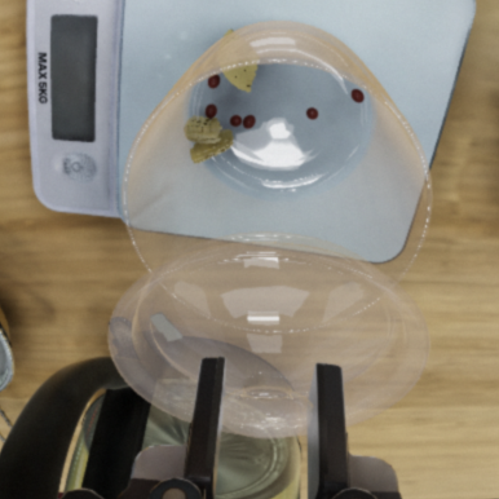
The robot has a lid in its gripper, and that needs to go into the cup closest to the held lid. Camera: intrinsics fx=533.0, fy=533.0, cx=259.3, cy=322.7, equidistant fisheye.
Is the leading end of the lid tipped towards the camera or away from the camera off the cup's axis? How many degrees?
towards, 12.6°
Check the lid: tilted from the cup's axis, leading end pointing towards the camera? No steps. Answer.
yes
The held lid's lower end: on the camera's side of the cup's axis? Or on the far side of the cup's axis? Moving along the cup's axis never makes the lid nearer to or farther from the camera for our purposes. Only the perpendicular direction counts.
far side
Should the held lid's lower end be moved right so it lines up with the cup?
yes
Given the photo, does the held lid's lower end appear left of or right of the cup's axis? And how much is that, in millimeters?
left, 0.6 mm
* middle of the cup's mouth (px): [276, 213]
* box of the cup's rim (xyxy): [128, 64, 426, 330]
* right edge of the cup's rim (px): [425, 223]
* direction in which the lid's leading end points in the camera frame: [0.04, -0.79, 0.61]
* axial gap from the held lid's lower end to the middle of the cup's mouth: 9.5 mm
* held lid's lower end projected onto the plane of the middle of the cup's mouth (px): [270, 309]
